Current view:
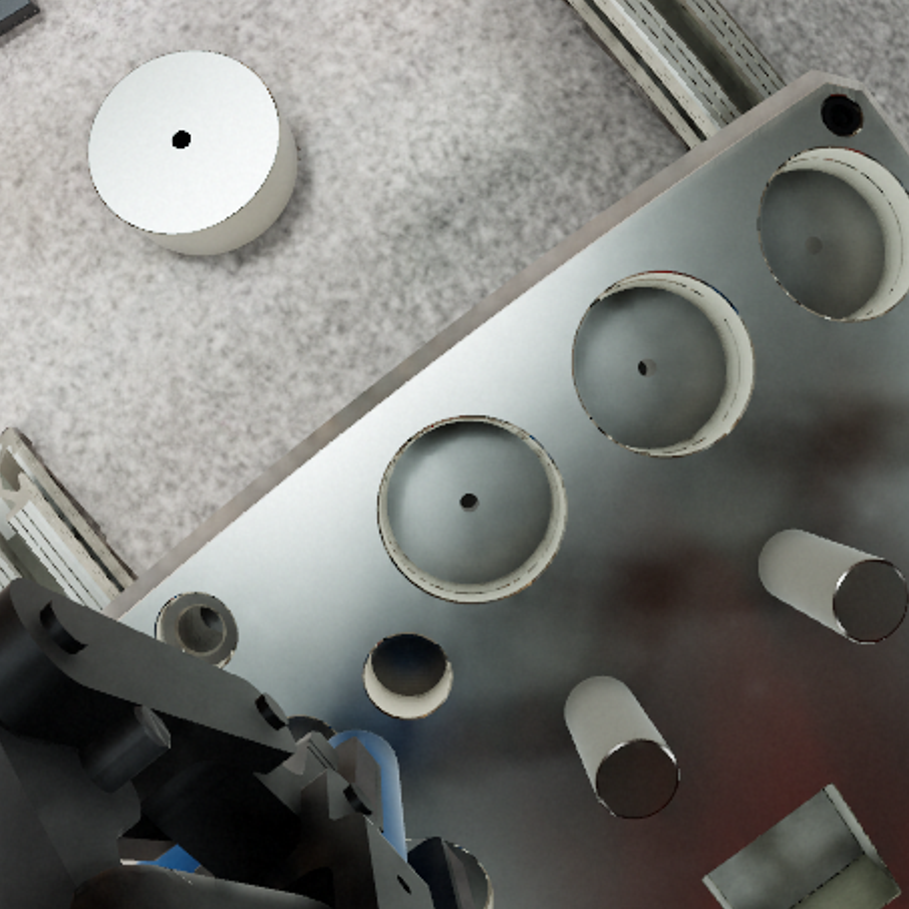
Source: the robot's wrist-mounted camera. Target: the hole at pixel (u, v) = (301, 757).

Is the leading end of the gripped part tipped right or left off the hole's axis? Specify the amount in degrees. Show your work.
Leading end at [356, 768]
10 mm back along its center line: [356, 783]
If it were straight, that would be at [353, 783]
The difference has a component of 2.9 px right
At about 4.78 px/mm, that's 2.9 / 4.78 = 0.6 mm
Its rear end leans asin(0.6 / 10) = 3° that way, so its leading end points left
Answer: Left, 3°
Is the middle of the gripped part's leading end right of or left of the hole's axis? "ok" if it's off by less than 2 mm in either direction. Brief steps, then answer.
Leading end at [356, 768], hole at [301, 757]
Gap along the axis ≈ 1.3 mm
Pushed straight in, it lands at [357, 766]
Its miss has a component of 55.7 px right
Scale that way ≈ 4.55 px/mm
Offset = 55.7 / 4.55 = 12.2 mm
Answer: Right
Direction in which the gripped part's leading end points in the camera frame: [-0.06, -0.22, 0.97]
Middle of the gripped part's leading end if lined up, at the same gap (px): [300, 758]
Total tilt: 4°
